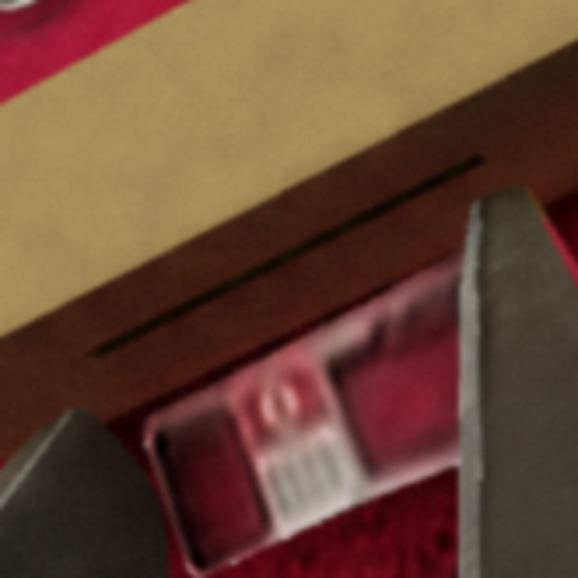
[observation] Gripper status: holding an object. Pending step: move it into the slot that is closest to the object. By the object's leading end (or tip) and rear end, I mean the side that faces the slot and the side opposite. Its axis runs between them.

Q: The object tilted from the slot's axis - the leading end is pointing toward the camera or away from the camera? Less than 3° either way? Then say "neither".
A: toward

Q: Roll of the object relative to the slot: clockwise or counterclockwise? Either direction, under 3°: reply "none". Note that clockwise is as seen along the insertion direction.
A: counterclockwise

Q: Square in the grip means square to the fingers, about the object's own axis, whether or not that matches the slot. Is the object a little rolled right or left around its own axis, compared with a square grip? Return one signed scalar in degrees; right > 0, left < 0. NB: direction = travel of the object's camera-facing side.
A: -10

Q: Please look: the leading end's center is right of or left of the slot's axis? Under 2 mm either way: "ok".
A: ok

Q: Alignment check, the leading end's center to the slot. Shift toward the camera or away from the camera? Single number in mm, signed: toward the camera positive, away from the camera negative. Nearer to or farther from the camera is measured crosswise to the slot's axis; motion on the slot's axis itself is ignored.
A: 0.2

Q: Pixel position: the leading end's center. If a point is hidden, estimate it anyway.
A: (307, 326)

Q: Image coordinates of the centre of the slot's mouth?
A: (280, 260)

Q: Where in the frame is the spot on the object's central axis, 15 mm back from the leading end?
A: (375, 492)

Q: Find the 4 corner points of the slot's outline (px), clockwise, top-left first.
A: (80, 355), (478, 153), (487, 161), (98, 358)

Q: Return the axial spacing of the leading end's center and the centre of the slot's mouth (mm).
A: 6.6 mm

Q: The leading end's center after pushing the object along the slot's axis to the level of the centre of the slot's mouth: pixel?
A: (285, 259)

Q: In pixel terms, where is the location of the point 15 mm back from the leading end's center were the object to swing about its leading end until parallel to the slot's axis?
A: (364, 496)

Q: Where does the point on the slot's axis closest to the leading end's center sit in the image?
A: (303, 327)
